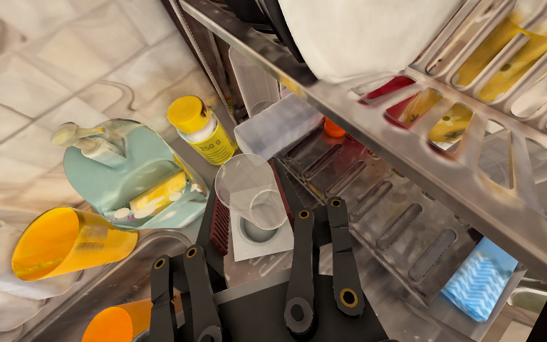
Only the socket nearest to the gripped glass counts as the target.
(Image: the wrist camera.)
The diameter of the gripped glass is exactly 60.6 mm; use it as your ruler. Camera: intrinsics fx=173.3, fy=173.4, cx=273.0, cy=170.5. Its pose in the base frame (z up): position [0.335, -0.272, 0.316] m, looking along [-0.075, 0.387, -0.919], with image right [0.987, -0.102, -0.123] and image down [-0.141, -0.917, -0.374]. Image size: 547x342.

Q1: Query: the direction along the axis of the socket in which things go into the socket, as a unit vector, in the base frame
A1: [0.00, 0.00, -1.00]

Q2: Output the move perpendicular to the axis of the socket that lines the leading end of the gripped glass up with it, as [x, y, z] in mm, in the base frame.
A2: [-22.0, -12.6, 0.0]

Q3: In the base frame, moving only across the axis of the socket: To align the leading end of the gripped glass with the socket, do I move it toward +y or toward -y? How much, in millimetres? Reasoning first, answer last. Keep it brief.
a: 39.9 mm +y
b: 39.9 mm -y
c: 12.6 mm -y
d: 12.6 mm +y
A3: Move to the right ≈ -20.6 mm, along [0.99, -0.10, 0.00]
Move toward the bottom of the picture ≈ 14.8 mm, along [-0.10, -0.99, 0.00]
y: -20.6 × -0.1 + 14.8 × -0.99 = -12.6 mm
Answer: c

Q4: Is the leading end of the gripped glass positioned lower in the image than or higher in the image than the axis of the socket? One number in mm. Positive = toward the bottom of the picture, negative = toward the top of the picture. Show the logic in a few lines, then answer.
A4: Leading end at [269, 208], socket at [259, 221]
Gap along the axis ≈ 31.3 mm
Pushed straight in, it lands at [271, 211]
Its miss has a component of 9.2 px toward the top of the picture
Scale that way ≈ 0.62 px/mm
Offset = 9.2 / 0.62 = 14.8 mm
Answer: -14.8

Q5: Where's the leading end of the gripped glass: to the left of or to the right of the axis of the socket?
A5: Right

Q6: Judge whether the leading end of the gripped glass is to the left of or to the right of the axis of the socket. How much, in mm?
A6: Right, 20.6 mm

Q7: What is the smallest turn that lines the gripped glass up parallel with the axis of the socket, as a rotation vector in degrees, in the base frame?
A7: [1, 1, 0]

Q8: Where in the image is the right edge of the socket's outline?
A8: [279, 220]

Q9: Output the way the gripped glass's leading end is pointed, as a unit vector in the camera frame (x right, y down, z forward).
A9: [0.14, 0.38, 0.91]

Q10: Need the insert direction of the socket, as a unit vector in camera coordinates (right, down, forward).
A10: [0.12, 0.37, 0.92]

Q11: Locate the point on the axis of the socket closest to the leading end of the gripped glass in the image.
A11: [255, 218]
